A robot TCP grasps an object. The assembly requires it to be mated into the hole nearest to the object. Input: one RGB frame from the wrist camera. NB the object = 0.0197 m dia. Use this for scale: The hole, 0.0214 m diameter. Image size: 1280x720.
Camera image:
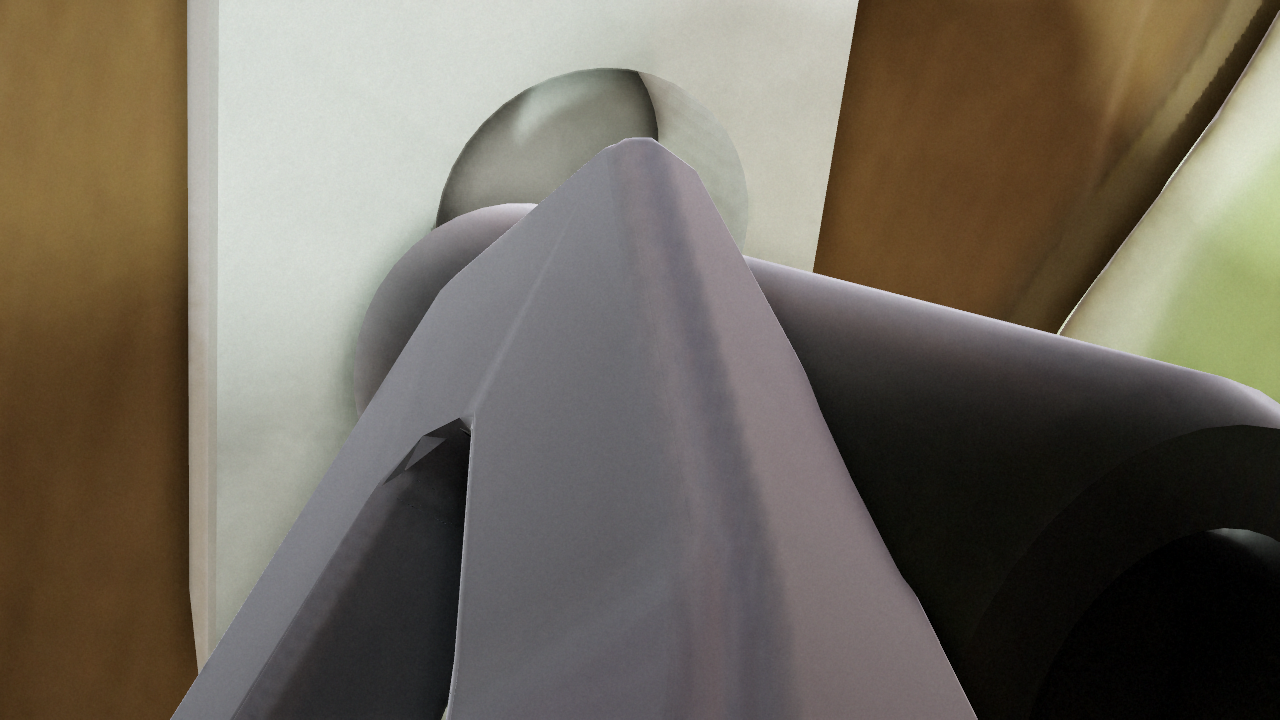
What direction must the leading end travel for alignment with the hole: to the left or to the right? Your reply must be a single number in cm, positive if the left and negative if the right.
-0.81

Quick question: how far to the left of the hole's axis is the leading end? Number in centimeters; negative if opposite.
+0.81

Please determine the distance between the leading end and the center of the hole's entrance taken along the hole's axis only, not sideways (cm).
0.66 cm

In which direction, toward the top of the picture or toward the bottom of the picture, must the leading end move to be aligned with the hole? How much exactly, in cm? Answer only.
Up, 0.53 cm

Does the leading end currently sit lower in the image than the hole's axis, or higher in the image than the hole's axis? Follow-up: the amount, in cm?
Lower, 0.53 cm

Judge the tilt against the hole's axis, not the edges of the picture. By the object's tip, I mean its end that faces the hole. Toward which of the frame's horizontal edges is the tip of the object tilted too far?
Toward the bottom edge

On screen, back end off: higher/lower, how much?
Higher, 10.9°

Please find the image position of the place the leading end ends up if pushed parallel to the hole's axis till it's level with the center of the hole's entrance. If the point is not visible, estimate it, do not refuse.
(478, 322)

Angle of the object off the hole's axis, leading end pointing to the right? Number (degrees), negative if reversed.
-7.1

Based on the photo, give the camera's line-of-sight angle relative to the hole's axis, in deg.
25.7°

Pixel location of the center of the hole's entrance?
(597, 231)

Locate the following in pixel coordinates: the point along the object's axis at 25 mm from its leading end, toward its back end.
(694, 466)

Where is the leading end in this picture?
(503, 361)

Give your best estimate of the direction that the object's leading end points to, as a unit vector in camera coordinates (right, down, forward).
[-0.43, -0.19, 0.88]
